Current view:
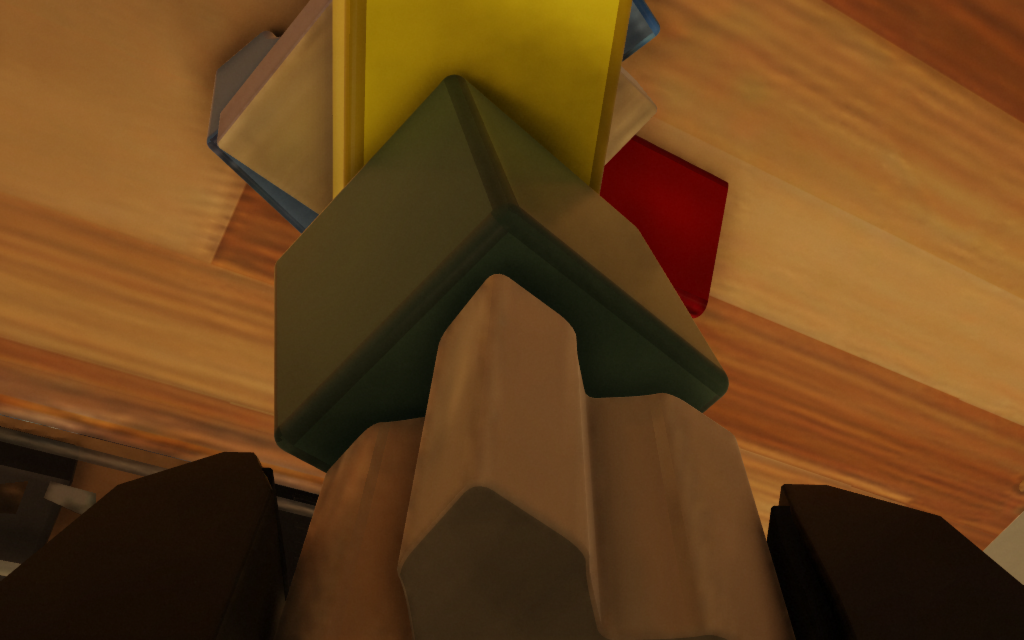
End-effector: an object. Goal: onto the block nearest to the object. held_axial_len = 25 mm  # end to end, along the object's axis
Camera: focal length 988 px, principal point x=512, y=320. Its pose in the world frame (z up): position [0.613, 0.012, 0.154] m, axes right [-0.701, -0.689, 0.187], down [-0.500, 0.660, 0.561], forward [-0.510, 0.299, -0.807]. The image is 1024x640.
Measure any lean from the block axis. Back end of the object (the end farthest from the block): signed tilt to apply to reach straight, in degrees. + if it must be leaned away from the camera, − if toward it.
9°
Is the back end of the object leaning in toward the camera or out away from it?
toward
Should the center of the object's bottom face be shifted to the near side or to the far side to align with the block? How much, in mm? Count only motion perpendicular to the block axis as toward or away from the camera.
far side, 0.2 mm
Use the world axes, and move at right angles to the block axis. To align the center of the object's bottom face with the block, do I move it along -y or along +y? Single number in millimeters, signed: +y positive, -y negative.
+0.2
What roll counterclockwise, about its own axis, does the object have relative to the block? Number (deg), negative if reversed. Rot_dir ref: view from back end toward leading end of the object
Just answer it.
+7
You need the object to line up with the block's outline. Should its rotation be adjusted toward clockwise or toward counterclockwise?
It should be adjusted toward clockwise.
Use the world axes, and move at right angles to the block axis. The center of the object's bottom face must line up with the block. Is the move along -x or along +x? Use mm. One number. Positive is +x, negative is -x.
-0.1
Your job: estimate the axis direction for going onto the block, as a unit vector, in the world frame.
[0.00, 0.00, -1.00]
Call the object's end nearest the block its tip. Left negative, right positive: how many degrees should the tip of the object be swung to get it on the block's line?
-11°
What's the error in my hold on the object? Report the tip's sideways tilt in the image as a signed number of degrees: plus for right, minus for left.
11°
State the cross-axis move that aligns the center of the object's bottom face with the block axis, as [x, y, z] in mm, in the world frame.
[-0.1, 0.2, 0.0]
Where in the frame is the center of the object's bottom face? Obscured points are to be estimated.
x=525, y=458
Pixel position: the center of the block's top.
x=512, y=419
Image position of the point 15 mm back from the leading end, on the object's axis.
x=522, y=590
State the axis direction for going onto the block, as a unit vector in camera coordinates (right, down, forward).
[-0.19, -0.56, 0.81]
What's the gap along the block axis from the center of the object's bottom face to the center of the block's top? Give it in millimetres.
5.3 mm
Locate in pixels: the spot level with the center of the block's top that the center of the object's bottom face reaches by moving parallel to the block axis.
x=513, y=417
